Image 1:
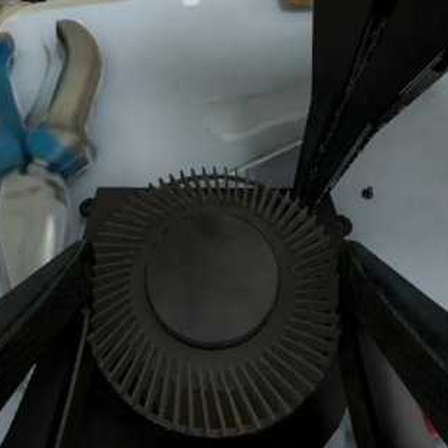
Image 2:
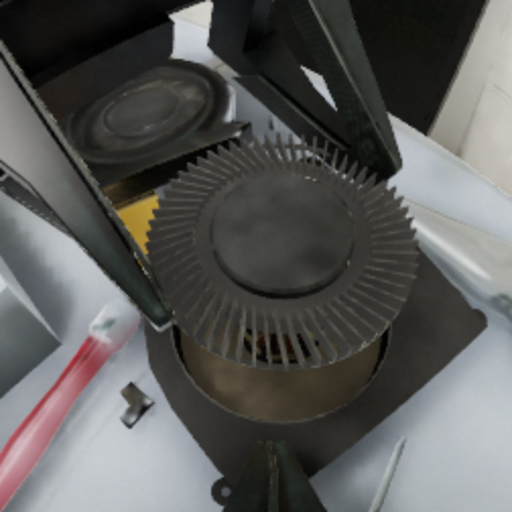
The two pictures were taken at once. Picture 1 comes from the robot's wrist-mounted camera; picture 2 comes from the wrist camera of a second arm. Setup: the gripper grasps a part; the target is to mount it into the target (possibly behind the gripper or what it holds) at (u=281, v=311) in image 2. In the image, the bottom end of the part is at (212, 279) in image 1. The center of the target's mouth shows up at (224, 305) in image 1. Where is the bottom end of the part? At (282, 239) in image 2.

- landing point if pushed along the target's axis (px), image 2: (281, 299)
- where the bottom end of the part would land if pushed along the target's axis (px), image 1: (216, 316)
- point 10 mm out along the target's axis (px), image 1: (223, 293)
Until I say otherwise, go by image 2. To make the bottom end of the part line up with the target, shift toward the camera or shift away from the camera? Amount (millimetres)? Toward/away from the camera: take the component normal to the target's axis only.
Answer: toward, 4 mm
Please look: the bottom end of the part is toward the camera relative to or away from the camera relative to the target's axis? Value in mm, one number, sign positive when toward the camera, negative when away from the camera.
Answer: -4
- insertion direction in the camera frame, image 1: [0.06, 0.66, 0.75]
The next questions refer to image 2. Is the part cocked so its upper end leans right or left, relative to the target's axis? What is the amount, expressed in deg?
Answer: 0 degrees
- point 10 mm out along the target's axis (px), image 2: (281, 294)
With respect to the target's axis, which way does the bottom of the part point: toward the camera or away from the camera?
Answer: away
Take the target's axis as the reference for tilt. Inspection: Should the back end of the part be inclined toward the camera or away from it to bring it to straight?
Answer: The back end should be inclined 2° away from the camera.
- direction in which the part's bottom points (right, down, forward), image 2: [0.06, 0.38, 0.92]
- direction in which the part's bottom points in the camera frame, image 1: [0.04, 0.69, 0.73]
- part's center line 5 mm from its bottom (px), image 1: (211, 271)
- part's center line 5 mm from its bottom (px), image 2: (282, 226)
